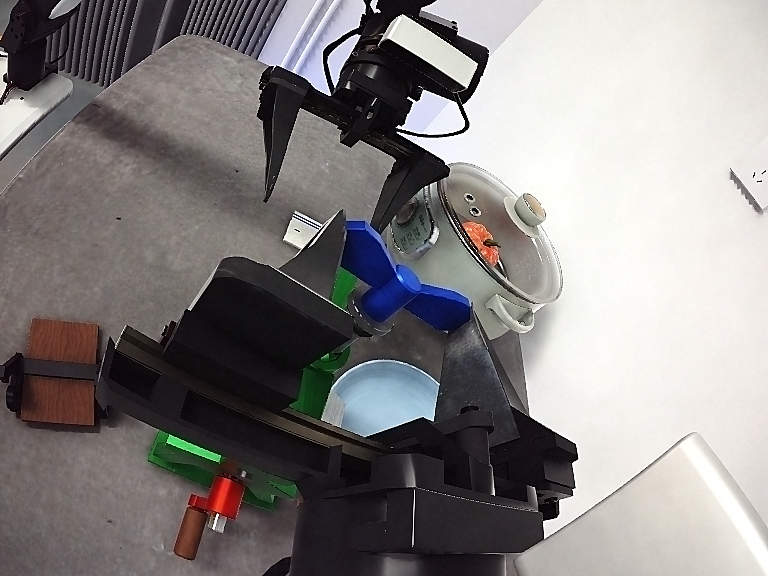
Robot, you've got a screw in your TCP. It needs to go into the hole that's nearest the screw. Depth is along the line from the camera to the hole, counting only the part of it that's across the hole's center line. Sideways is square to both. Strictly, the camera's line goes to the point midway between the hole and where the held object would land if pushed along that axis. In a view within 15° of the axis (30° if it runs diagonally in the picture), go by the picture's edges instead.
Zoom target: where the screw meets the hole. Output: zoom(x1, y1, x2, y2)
zoom(270, 270, 410, 410)
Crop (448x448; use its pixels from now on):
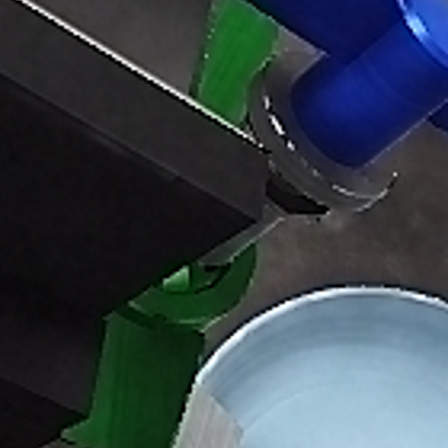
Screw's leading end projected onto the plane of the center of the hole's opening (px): (183, 245)
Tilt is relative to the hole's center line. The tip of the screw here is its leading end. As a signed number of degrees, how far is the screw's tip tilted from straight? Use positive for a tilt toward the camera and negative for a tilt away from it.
+15.5°
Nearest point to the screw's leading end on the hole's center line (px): (183, 217)
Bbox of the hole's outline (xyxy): [110, 168, 231, 290]
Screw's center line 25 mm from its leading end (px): (306, 143)
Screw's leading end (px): (195, 235)
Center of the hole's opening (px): (172, 228)
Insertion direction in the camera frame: [-0.54, 0.50, 0.68]
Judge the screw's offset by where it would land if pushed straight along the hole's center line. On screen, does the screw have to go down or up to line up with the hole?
Up
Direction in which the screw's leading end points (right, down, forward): [-0.67, 0.58, 0.46]
